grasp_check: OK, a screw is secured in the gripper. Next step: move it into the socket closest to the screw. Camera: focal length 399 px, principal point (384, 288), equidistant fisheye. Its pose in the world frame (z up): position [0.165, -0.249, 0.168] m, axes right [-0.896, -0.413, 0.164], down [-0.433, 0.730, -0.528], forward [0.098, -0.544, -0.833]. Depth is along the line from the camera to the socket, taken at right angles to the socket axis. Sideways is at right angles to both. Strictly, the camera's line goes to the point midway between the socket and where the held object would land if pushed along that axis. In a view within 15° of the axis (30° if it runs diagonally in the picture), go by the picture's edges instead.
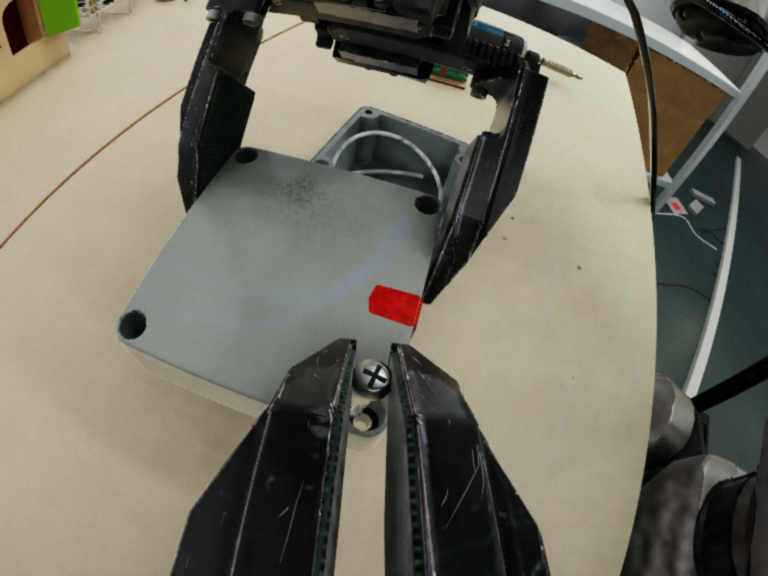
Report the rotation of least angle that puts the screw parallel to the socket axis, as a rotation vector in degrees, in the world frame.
[-1, 4, 0]
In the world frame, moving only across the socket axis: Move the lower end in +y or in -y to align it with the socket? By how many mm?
-y, 1.2 mm
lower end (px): (351, 409)
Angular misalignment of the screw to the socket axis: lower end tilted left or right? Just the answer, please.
left
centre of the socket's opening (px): (366, 413)
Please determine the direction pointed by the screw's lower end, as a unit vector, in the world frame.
[0.07, 0.01, -1.00]
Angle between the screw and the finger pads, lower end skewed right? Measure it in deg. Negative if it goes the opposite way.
-9.0
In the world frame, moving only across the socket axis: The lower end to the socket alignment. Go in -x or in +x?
-x
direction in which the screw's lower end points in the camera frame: [-0.23, 0.50, 0.83]
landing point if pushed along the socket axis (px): (350, 410)
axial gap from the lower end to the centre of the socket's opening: 1.6 mm
